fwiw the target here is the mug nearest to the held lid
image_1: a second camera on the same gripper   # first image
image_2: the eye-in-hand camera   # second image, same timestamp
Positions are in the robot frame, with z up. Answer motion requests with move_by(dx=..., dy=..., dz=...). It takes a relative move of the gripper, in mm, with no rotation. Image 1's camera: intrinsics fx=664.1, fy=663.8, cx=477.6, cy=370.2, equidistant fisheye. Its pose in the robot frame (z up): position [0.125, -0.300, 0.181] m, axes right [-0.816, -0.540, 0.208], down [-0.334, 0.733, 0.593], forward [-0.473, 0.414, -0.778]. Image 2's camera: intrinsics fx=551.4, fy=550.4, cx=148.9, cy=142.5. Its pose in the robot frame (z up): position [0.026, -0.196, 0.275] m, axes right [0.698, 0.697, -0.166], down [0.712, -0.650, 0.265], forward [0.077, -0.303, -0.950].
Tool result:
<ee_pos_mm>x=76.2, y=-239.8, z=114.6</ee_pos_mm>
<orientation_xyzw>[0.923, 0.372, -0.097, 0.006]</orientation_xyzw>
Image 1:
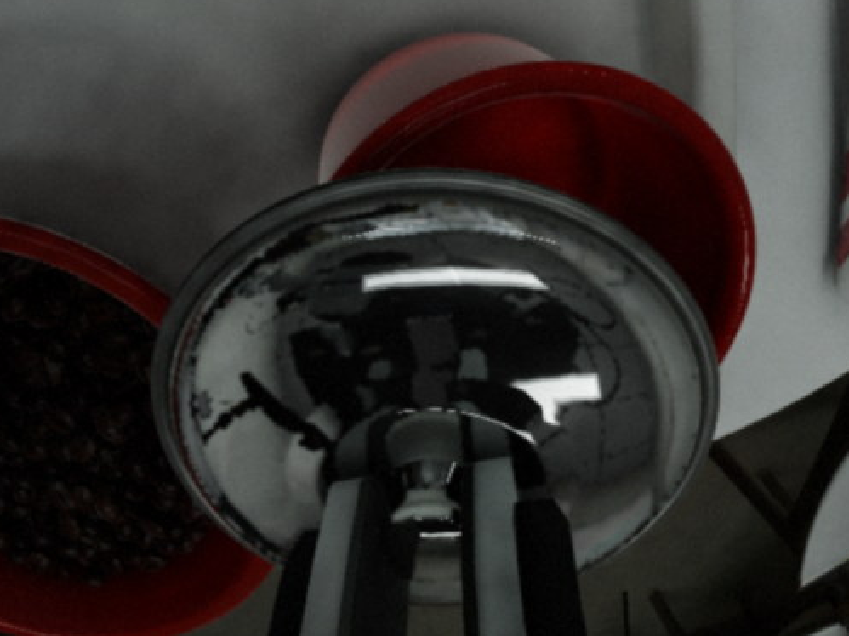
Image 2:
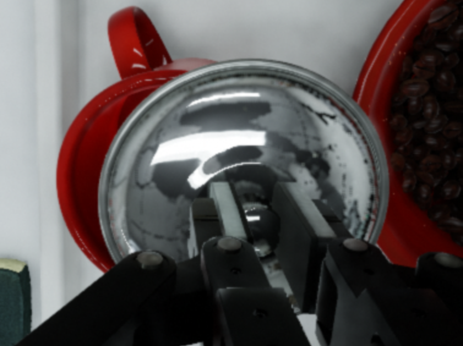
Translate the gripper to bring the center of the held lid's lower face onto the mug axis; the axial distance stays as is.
move_by(dx=-14.4, dy=-21.1, dz=0.0)
